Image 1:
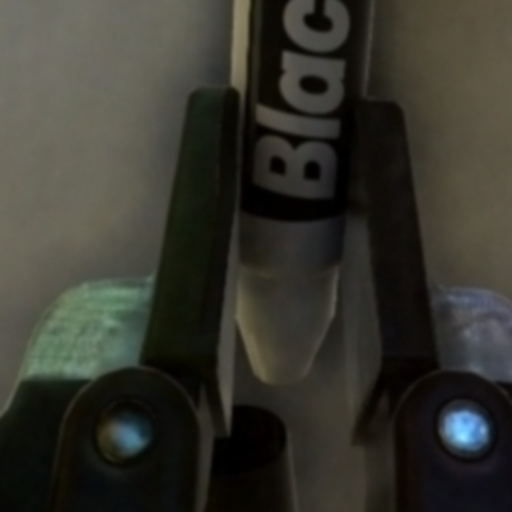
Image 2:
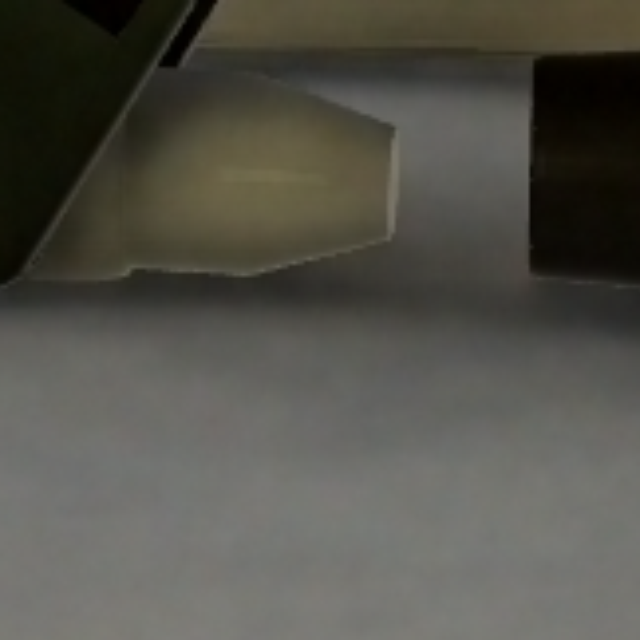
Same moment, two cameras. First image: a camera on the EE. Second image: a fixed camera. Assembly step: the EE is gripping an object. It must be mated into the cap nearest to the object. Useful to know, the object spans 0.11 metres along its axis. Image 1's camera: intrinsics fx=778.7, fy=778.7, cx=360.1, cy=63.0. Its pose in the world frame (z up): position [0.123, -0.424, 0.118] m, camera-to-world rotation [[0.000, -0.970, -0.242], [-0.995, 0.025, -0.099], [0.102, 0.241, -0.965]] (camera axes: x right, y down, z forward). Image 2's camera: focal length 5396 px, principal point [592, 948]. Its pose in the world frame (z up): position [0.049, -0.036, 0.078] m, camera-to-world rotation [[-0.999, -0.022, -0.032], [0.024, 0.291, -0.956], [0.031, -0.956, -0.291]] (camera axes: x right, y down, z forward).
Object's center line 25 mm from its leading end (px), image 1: [290, 211]
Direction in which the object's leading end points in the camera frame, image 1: [-0.08, 0.96, 0.26]
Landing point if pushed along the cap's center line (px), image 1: [282, 424]
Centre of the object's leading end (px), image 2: [393, 183]
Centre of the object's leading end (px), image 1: [280, 367]
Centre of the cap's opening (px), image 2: [531, 167]
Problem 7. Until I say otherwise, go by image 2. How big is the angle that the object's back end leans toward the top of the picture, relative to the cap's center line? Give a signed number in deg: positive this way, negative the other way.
2
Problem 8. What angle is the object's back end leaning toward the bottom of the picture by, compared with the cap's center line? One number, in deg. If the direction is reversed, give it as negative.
-2
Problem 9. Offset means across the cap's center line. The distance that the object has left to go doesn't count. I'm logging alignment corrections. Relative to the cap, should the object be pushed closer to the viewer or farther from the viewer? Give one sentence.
It should be pushed closer to the viewer.
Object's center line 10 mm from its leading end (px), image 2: [255, 174]
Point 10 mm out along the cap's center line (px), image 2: [389, 164]
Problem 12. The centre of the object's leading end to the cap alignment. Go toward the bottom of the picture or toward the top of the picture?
Up
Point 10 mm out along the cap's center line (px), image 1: [232, 379]
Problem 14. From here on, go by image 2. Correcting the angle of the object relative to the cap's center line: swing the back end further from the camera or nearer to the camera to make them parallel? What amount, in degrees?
4 deg nearer
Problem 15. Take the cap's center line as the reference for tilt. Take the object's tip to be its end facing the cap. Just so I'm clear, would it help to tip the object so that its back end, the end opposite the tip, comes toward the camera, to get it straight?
Yes
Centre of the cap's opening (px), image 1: [235, 439]
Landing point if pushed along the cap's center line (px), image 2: [529, 186]
